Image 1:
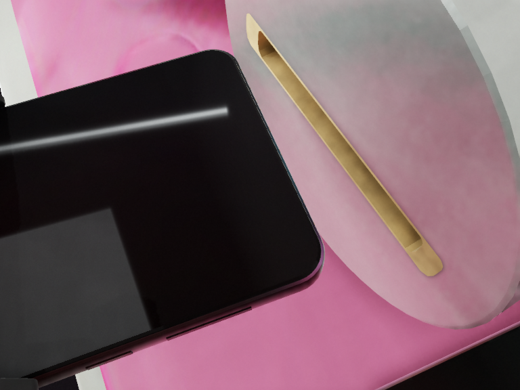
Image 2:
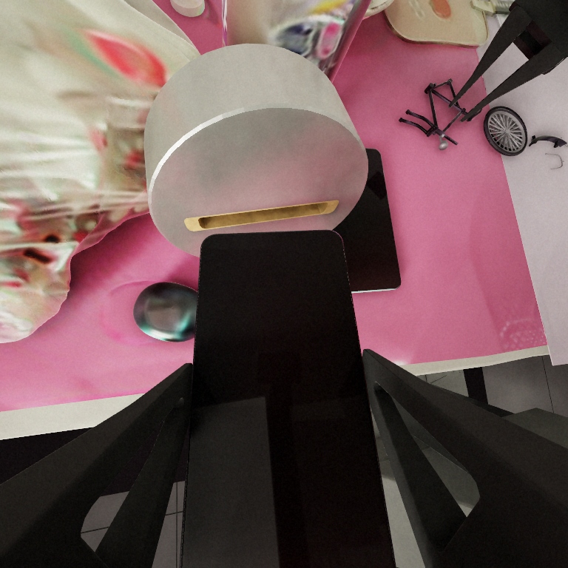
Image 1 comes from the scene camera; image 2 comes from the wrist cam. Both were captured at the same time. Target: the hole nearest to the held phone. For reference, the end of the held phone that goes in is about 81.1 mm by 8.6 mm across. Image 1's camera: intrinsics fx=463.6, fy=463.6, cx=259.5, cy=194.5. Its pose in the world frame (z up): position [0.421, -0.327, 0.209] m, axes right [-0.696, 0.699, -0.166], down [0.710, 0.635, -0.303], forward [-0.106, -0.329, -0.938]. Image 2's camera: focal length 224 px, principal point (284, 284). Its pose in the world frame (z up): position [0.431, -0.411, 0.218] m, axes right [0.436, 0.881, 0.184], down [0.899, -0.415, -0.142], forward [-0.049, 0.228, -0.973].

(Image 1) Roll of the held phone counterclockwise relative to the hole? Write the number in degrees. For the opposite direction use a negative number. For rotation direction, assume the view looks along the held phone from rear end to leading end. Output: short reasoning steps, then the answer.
Across its leading end, its midline runs from (235, 59) to (329, 261)
Matched to the hole, that would run from (234, 49) to (327, 266)
So it's rolled about 7° counterclockwise
Final answer: 7

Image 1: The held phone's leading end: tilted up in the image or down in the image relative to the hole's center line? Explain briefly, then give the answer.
Leading end at (276, 146)
50 mm back along its center line: (98, 202)
If it were straight, that would be at (108, 232)
The difference has a component of 32.0 px up in the image
At about 3.9 px/mm, that's 32.0 / 3.9 = 8.2 mm
Its rear end leans asin(8.2 / 50) = 9° that way, so its leading end points down in the image
Final answer: Down

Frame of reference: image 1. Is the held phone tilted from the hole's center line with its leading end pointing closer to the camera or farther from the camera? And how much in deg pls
6° closer

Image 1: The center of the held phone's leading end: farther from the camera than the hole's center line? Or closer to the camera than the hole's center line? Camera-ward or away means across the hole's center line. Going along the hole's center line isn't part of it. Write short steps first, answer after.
Image 1: leading end at (276, 146), hole at (329, 134)
Image 2: leading end at (272, 233), hole at (266, 215)
Let g be the gap along the axis, d the offset away from image 1's camera, and s the offset downward in image 1
s ≈ -3.9 mm
In image 1 it looks 14.5 mm out along the axis: 0.91 g + 0.41 d + 0.01 s = 14.5
In image 2 it looks 0.5 mm across the axis (right is positive): -0.61 d + 0.79 s = 0.5
Solving: g = 18.6 mm, d = -5.9 mm
Final answer: Closer
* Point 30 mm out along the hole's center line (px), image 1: (243, 179)
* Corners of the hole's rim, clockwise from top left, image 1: (258, 27), (425, 242), (411, 255), (257, 52)
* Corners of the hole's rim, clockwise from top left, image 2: (197, 218), (329, 202), (323, 213), (201, 229)
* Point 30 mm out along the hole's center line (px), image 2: (277, 256)
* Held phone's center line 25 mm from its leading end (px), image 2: (274, 273)
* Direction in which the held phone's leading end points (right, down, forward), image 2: [-0.06, -0.95, 0.32]
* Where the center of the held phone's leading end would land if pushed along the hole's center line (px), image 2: (265, 208)
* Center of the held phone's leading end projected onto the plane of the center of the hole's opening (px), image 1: (331, 118)
